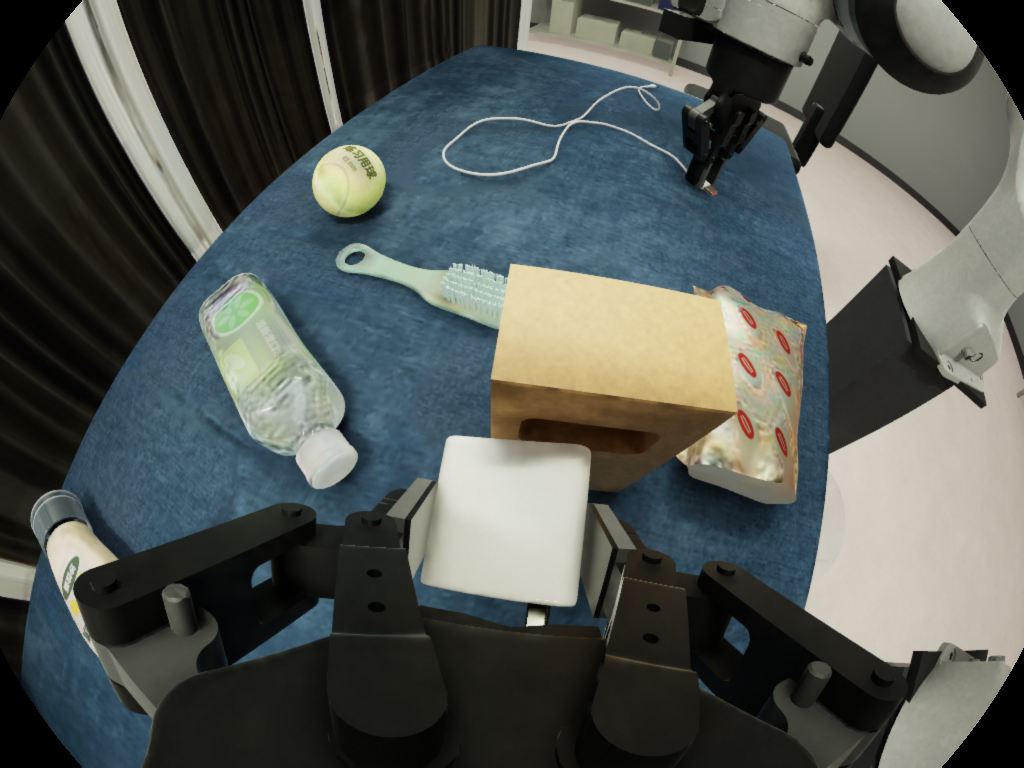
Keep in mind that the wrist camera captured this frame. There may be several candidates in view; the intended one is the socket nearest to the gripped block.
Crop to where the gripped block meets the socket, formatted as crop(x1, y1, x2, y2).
crop(280, 230, 780, 730)
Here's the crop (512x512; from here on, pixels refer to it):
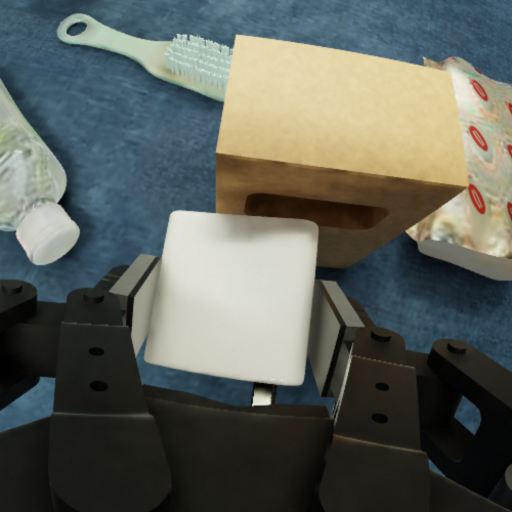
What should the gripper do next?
Turn the gripped block 12.9° clockwise, as seen from its tail end. Move the gripped block 0.0239 m right and 0.0033 m to the far side. Then guide it straight in.
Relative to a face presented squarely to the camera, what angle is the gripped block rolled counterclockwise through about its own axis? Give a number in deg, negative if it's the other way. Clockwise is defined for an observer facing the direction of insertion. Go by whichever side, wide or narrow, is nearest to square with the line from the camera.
11.1
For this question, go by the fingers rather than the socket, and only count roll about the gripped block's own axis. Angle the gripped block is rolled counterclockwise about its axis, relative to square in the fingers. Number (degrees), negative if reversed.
13.8
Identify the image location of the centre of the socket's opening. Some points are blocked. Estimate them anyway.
[315, 213]
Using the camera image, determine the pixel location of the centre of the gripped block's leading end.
[245, 226]
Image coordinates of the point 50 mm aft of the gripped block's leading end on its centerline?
[225, 371]
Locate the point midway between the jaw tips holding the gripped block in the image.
[233, 301]
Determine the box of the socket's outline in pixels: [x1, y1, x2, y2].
[242, 190, 395, 231]
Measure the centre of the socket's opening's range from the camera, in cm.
14.7 cm
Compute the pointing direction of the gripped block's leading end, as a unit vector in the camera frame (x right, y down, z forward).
[0.13, -0.89, 0.43]
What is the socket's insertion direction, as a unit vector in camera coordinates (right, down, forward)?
[0.12, -0.89, 0.43]
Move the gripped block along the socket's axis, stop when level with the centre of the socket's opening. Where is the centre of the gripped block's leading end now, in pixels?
[248, 204]
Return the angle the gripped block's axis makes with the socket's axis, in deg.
0.6°
